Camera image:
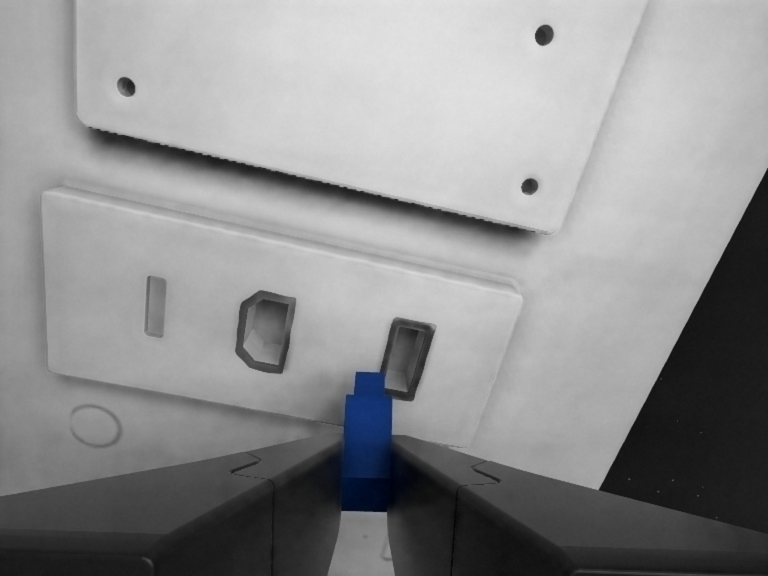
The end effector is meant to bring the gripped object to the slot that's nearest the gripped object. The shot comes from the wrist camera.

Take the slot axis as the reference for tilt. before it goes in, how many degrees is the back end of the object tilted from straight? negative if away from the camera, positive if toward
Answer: -7°
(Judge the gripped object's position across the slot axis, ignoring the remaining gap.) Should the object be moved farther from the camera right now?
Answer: No
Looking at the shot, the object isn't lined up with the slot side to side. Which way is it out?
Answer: Left
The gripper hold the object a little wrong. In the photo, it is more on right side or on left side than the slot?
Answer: Left side
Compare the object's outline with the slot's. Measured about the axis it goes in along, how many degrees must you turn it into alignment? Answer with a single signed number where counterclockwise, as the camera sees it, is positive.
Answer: -11 degrees
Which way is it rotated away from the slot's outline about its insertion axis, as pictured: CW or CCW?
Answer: CCW
